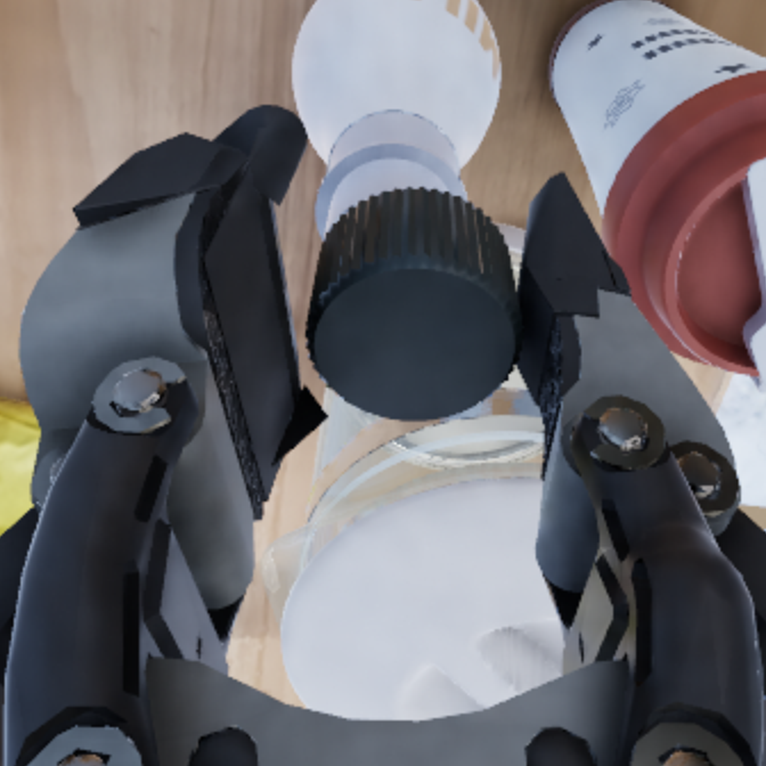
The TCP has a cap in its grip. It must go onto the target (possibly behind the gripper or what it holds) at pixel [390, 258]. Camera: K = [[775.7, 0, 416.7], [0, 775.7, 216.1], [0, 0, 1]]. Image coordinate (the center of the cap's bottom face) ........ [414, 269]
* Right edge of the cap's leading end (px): [510, 271]
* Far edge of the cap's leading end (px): [413, 343]
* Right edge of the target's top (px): [460, 258]
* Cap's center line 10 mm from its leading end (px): [414, 308]
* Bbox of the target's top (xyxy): [321, 195, 459, 315]
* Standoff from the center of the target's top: 17.8 mm
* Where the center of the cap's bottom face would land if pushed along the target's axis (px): [413, 220]
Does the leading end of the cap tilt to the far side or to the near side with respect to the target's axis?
Near side
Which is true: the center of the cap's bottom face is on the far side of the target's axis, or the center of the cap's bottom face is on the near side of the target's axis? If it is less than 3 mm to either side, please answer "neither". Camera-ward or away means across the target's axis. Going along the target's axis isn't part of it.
Near side
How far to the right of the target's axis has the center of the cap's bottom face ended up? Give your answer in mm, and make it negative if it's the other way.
4.2
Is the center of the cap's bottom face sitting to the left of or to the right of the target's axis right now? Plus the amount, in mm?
4.2 mm right
